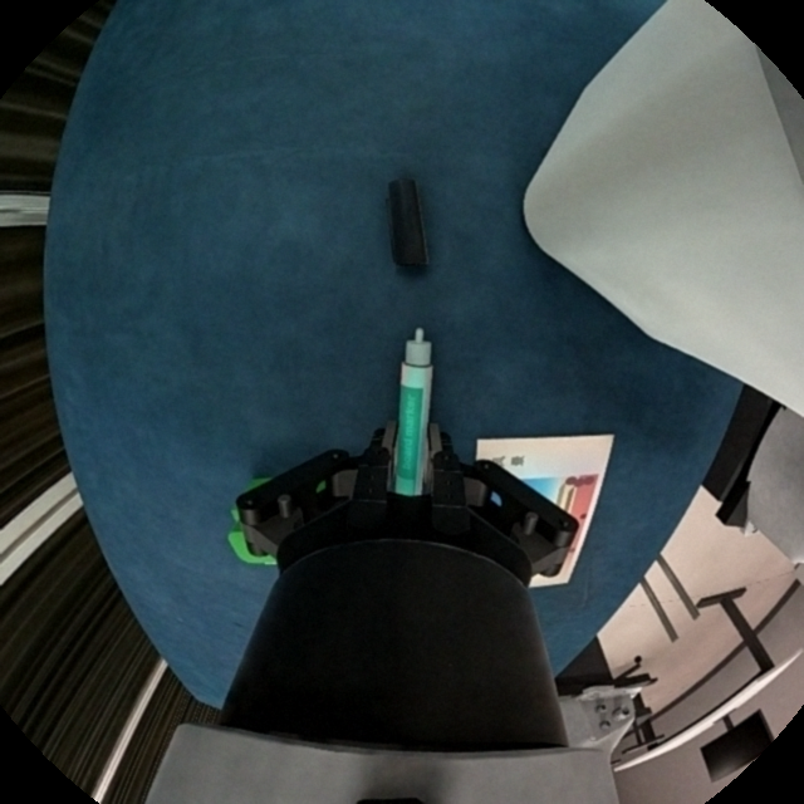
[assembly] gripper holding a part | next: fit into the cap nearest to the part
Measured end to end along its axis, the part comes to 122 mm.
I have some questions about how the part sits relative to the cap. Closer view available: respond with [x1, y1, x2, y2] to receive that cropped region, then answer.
[300, 220, 520, 440]
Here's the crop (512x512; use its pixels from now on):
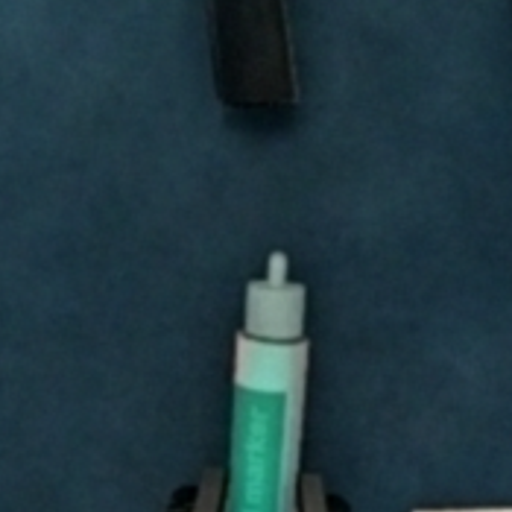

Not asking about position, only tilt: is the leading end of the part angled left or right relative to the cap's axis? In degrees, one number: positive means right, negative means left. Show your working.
Leading end at (278, 252)
50 mm back along its center line: (264, 462)
If it were straight, that would be at (299, 460)
The difference has a component of 35.3 px left
At about 4.18 px/mm, that's 35.3 / 4.18 = 8.4 mm
Its rear end leans asin(8.4 / 50) = 10° that way, so its leading end points right
=> 10
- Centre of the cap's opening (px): (260, 104)
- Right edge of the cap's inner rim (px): (293, 101)
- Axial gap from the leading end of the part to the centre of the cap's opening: 33.1 mm
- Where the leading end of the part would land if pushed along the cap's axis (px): (261, 104)
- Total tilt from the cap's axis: 10°
